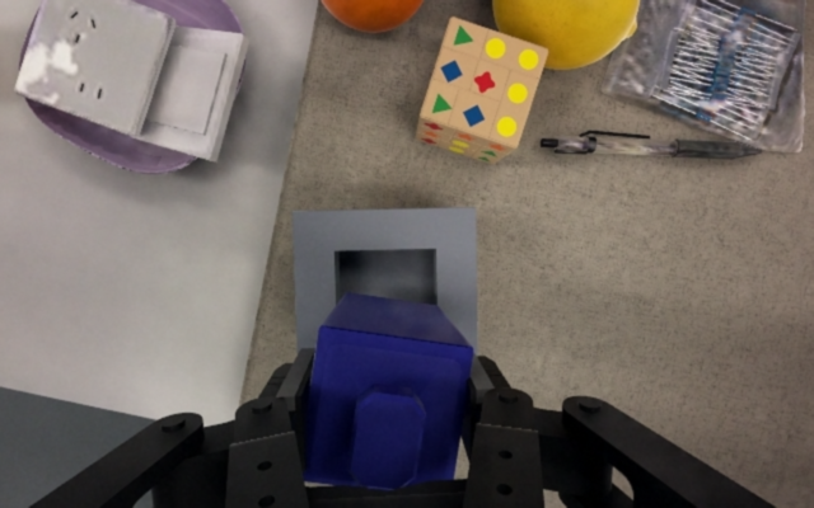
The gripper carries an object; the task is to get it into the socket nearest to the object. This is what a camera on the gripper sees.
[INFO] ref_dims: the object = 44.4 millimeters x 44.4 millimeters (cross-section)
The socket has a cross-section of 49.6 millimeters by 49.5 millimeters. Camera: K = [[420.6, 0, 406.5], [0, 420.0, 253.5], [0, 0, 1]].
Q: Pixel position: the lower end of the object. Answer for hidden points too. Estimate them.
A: (385, 345)
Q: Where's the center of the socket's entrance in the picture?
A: (386, 300)
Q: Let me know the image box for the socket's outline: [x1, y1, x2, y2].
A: [333, 248, 438, 352]
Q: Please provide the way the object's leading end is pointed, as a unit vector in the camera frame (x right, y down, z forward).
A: [-0.05, -0.03, 1.00]
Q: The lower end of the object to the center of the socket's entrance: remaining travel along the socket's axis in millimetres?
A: Can't tell exactly from nearly end-on: about 0 to 14 mm. A side view would settle it.
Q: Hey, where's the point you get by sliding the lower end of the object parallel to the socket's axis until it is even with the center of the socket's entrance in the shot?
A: (385, 340)
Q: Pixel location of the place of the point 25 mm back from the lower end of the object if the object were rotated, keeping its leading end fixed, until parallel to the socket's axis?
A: (383, 362)
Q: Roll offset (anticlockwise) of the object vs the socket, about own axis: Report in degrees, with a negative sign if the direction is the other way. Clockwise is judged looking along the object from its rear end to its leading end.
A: -10
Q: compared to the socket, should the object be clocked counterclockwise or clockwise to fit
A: counterclockwise
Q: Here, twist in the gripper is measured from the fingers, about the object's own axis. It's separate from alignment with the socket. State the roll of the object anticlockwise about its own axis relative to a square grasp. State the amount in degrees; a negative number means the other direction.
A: -10
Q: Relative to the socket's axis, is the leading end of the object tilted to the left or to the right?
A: Left
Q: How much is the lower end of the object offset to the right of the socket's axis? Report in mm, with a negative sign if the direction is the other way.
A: -0.4
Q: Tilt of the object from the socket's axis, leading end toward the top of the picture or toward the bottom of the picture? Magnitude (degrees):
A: 1 deg down
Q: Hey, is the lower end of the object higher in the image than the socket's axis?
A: No
